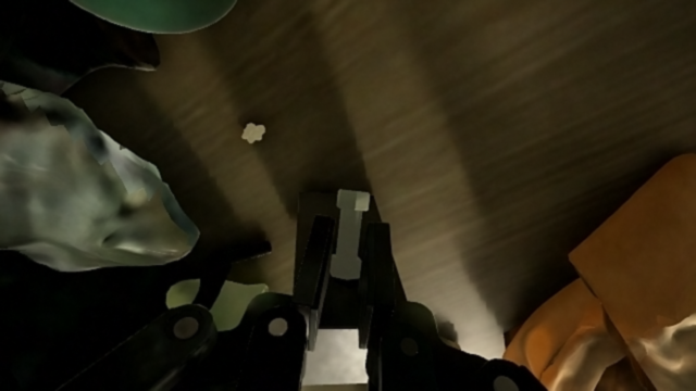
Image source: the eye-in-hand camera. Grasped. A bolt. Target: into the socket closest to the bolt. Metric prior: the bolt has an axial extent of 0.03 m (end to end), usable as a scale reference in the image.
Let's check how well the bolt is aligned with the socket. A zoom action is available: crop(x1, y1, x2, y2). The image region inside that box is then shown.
crop(260, 150, 430, 320)
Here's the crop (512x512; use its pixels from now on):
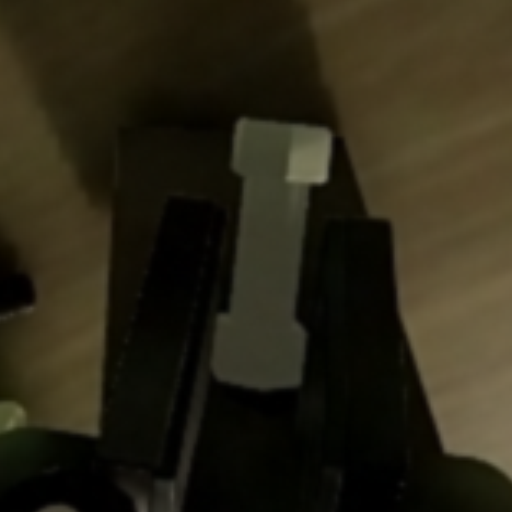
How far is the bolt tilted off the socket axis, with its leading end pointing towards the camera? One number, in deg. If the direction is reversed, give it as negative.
30
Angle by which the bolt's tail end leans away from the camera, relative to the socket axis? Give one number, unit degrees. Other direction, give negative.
30
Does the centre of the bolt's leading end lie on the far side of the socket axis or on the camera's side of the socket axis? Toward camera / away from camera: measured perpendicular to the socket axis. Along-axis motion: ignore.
camera's side
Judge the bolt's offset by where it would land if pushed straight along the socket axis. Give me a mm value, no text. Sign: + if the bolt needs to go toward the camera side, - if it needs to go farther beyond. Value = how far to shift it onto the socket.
-3.6
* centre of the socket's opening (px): (267, 377)
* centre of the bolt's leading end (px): (254, 377)
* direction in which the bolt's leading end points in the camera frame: [-0.11, 0.99, 0.01]
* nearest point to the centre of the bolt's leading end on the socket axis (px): (270, 357)
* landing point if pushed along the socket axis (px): (251, 397)
